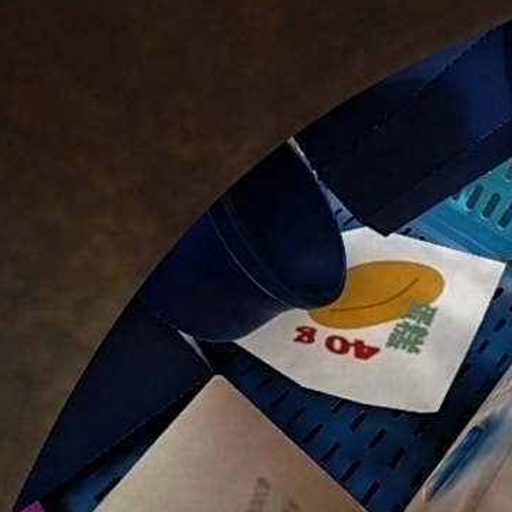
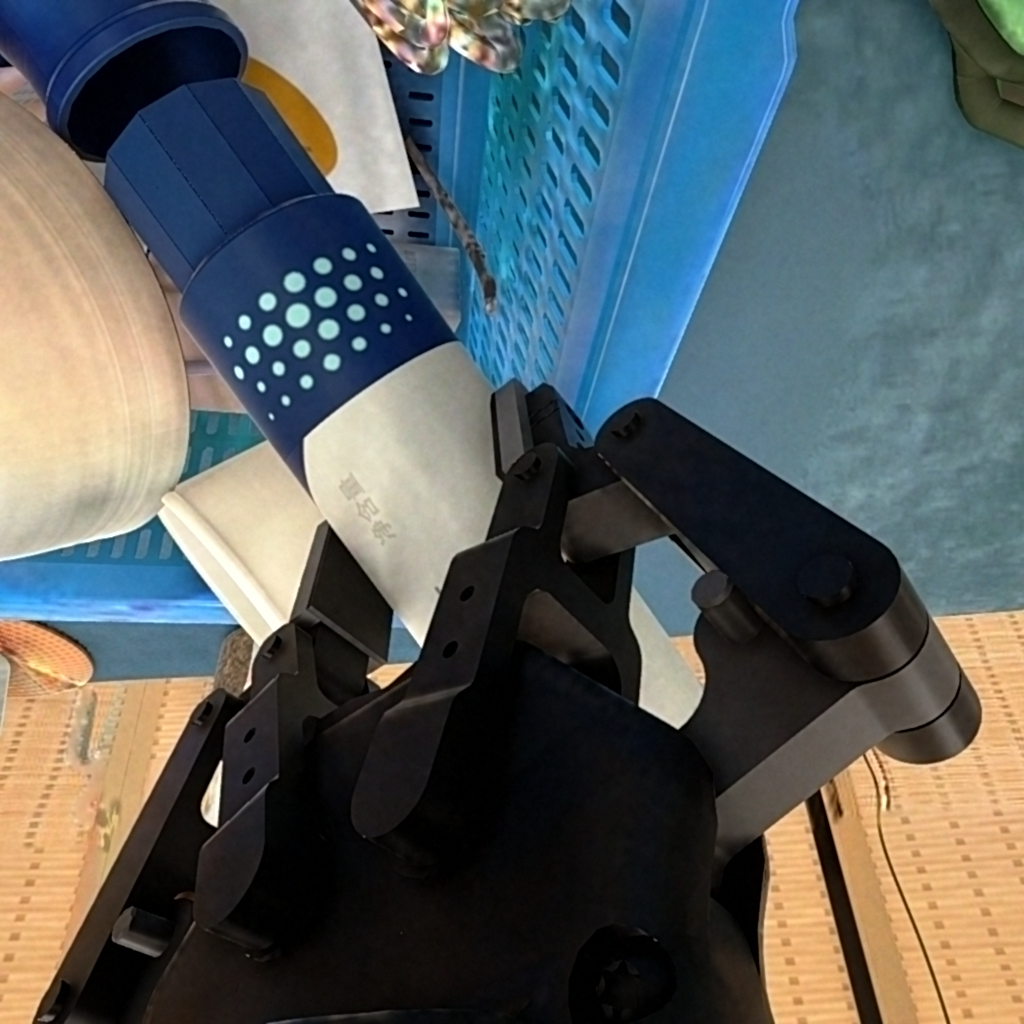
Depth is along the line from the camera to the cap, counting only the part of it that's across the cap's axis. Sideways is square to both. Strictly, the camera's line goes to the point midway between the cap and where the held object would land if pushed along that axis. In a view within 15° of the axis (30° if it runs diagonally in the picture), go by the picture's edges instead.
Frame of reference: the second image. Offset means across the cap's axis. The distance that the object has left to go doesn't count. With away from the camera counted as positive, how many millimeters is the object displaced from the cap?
-6 mm
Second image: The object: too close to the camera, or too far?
Too close
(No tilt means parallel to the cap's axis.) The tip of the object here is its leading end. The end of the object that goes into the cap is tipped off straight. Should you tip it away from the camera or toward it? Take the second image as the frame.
toward
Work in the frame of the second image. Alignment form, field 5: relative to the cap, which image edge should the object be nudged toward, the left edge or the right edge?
Right edge
